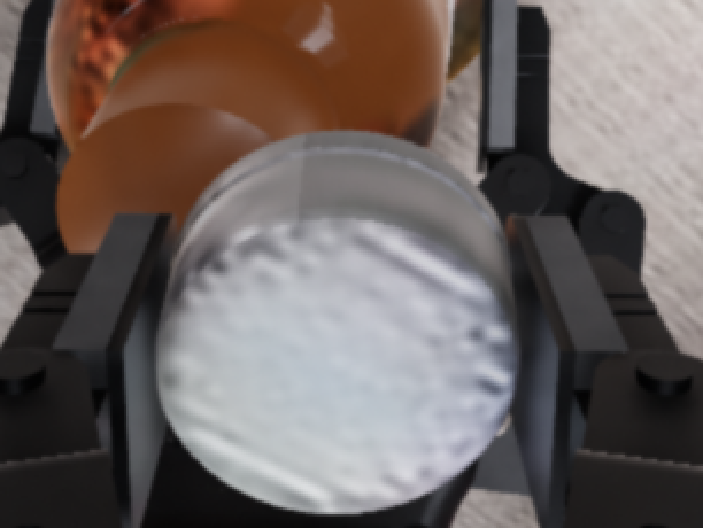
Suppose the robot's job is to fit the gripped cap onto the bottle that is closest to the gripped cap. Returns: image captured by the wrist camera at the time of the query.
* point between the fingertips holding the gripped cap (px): (342, 307)
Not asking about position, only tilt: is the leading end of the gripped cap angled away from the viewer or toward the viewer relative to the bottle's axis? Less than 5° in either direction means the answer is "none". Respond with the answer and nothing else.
none
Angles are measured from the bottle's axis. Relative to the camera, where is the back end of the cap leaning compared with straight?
Toward the camera
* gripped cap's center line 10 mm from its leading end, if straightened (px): (335, 331)
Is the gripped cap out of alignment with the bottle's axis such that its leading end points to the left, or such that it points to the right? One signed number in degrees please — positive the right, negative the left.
-4
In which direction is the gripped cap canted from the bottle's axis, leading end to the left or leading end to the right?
left
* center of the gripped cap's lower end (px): (342, 281)
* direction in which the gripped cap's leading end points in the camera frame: [-0.03, -0.43, 0.90]
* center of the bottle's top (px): (187, 221)
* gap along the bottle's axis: 11.9 mm
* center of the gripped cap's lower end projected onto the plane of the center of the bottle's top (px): (349, 229)
